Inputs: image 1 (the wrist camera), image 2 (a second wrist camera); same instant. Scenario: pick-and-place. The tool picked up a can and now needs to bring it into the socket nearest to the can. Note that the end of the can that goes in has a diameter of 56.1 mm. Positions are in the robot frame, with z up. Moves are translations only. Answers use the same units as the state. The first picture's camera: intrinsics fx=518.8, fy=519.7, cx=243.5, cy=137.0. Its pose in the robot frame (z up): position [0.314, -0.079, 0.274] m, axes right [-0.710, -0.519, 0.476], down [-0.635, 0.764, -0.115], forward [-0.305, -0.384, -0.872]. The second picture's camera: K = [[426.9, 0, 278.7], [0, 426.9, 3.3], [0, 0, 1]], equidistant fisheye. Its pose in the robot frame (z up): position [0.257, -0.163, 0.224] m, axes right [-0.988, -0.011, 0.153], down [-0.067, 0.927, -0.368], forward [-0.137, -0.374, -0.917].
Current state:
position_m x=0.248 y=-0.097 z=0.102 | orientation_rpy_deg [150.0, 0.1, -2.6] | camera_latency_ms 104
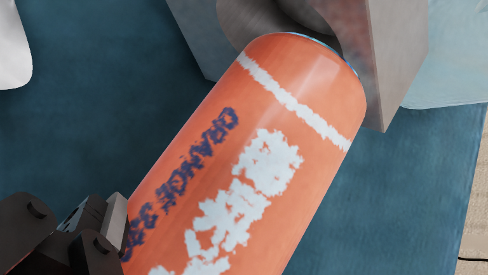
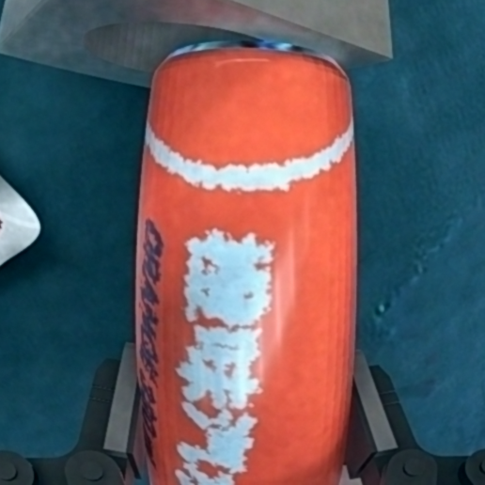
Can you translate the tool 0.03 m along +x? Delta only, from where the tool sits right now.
x=0.030 y=0.000 z=0.000
